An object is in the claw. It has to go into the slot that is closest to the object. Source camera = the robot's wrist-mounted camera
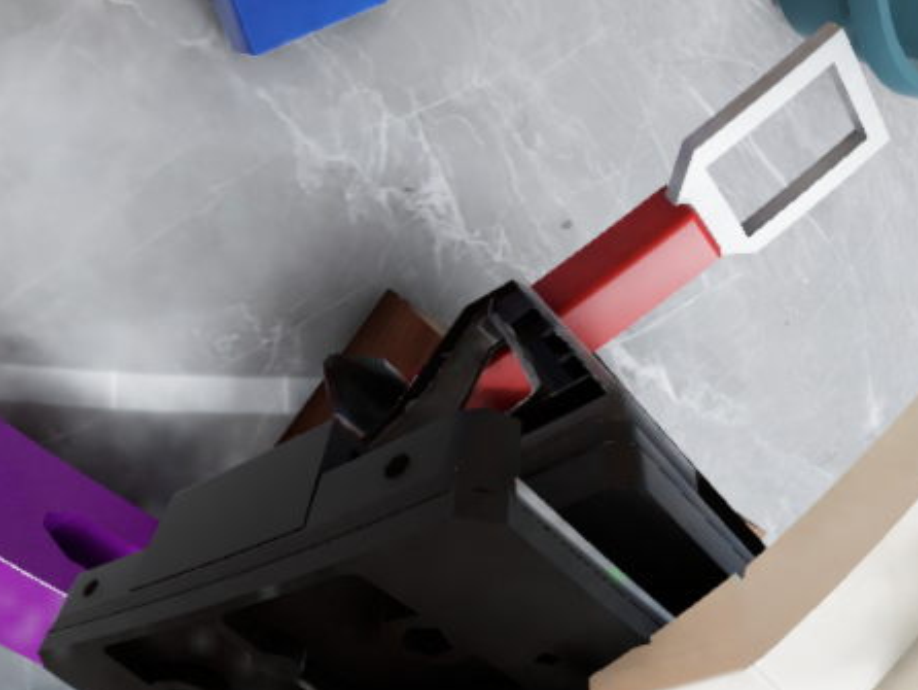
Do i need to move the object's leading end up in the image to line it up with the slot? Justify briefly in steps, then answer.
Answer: Leading end at (380, 443), slot at (124, 564)
Gap along the axis ≈ 88.3 mm
Pushed straight in, it lands at (137, 585)
Its miss has a component of 24.9 px down in the image
Scale that way ≈ 3.77 px/mm
Offset = 24.9 / 3.77 = 6.6 mm
Final answer: yes

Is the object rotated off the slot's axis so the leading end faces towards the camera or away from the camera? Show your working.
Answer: If it were straight, the object would be seen about 61° from end-on
It's seen about 68° from end-on
Its tail end leans 68 - 61 = 7° away from the camera, so its leading end points towards the camera
Final answer: towards
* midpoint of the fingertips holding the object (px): (529, 329)
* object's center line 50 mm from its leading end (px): (574, 310)
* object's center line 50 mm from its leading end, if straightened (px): (570, 314)
